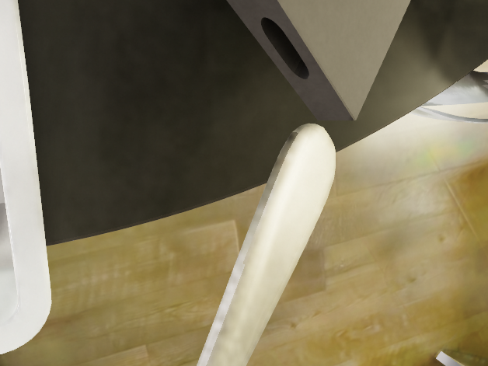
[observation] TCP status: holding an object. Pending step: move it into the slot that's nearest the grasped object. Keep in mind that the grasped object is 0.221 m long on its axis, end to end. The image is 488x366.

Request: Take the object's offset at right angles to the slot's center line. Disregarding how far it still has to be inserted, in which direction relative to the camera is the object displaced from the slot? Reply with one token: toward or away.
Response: toward

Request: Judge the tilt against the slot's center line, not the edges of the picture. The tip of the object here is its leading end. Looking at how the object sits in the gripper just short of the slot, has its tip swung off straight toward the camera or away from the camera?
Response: Its tip has swung 6° away from the camera.

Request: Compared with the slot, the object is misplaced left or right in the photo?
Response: Right

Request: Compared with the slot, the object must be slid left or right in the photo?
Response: Left

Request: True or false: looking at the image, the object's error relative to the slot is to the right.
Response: True
